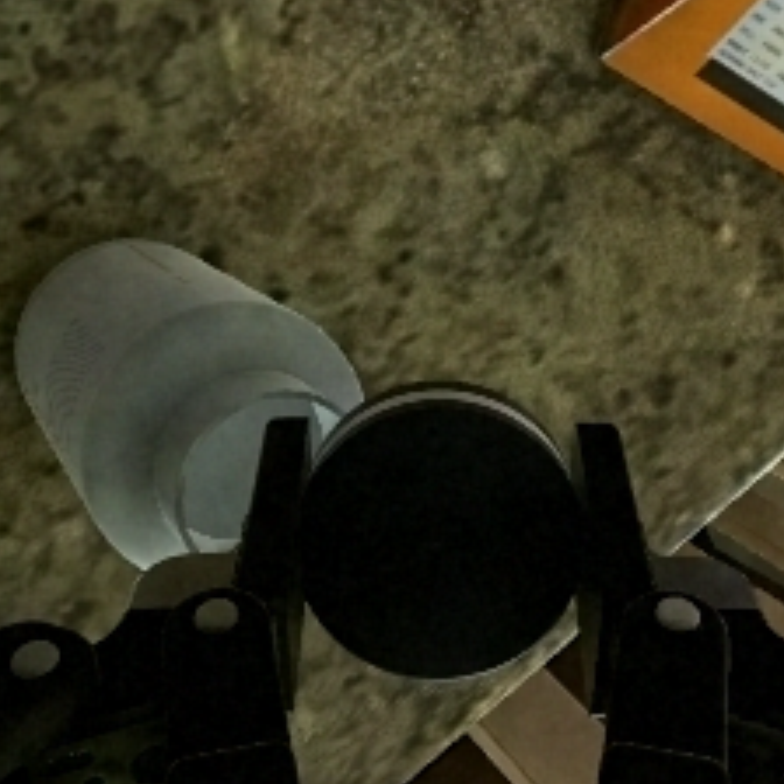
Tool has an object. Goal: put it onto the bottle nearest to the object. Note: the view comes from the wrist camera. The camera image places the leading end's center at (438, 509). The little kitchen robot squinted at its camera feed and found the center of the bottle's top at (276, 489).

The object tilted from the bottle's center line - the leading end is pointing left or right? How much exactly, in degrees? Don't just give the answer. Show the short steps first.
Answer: Leading end at (438, 509)
10 mm back along its center line: (439, 537)
If it were straight, that would be at (471, 533)
The difference has a component of 29.1 px left
At about 6.51 px/mm, that's 29.1 / 6.51 = 4.5 mm
Its rear end leans asin(4.5 / 10) = 27° that way, so its leading end points right
Answer: right, 27 degrees

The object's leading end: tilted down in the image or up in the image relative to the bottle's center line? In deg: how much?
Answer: 0 degrees

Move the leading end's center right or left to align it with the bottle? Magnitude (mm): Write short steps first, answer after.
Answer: Leading end at (438, 509), bottle at (276, 489)
Gap along the axis ≈ 20.3 mm
Pushed straight on, it lands at (381, 466)
Its miss has a component of 106.9 px right
Scale that way ≈ 5.98 px/mm
Offset = 106.9 / 5.98 = 17.9 mm
Answer: left, 17.9 mm
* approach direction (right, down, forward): [-0.47, -0.16, 0.87]
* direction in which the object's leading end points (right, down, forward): [-0.02, -0.19, 0.98]
